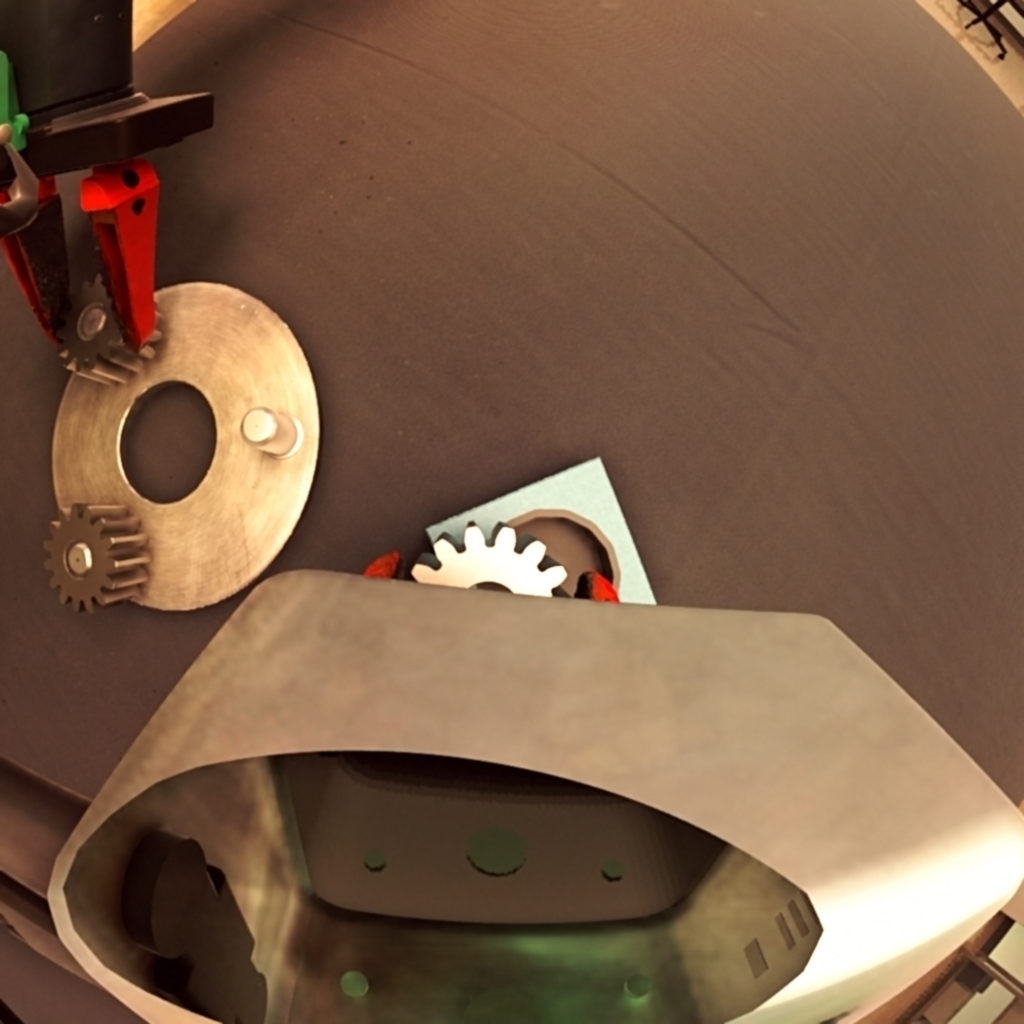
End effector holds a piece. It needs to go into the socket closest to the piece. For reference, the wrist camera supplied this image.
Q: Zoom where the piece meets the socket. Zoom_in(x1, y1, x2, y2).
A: zoom_in(220, 350, 660, 790)
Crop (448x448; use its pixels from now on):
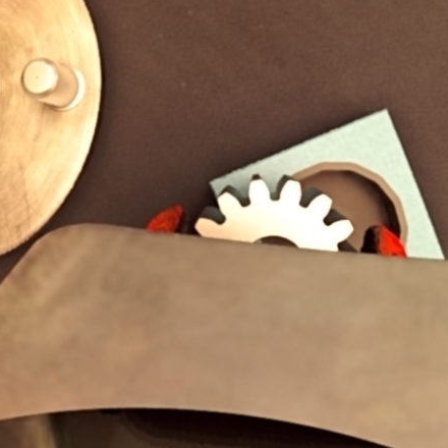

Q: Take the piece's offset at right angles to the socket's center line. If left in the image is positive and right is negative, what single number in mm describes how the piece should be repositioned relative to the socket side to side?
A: -23 mm

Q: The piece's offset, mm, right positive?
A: -23 mm

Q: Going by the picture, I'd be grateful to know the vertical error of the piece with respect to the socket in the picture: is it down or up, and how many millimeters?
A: Up, 1 mm

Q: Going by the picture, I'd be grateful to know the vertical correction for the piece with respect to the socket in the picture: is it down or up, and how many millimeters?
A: Down, 1 mm

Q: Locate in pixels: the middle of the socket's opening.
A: (335, 236)

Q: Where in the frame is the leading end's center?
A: (269, 247)

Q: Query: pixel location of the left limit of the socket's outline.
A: (268, 237)

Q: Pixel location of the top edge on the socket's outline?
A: (336, 168)

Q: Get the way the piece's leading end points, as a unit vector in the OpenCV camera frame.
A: [-0.09, -0.03, 1.00]

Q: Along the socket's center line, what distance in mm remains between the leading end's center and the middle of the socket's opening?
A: Hard to tell when looking along the axis: roughly 10 to 29 mm. A look from the side would settle it.
